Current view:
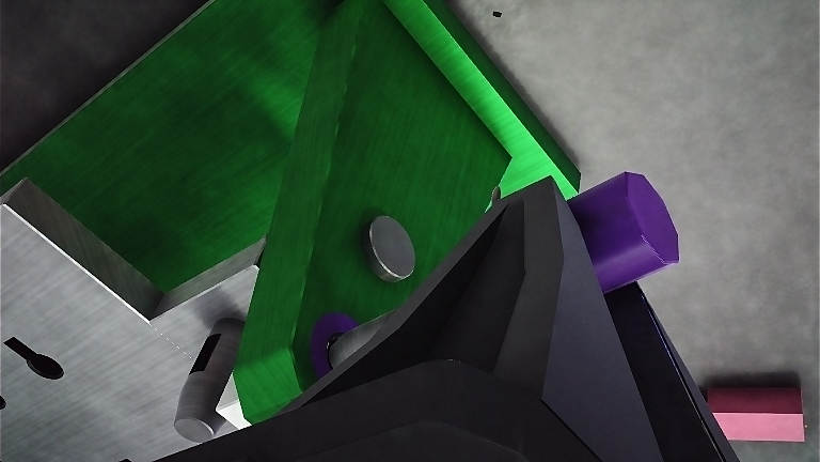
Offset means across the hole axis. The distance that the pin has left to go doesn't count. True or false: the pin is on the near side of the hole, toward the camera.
True
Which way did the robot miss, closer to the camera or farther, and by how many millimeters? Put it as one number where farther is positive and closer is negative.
-4.7 mm
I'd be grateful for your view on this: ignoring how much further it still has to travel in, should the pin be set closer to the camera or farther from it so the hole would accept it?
farther
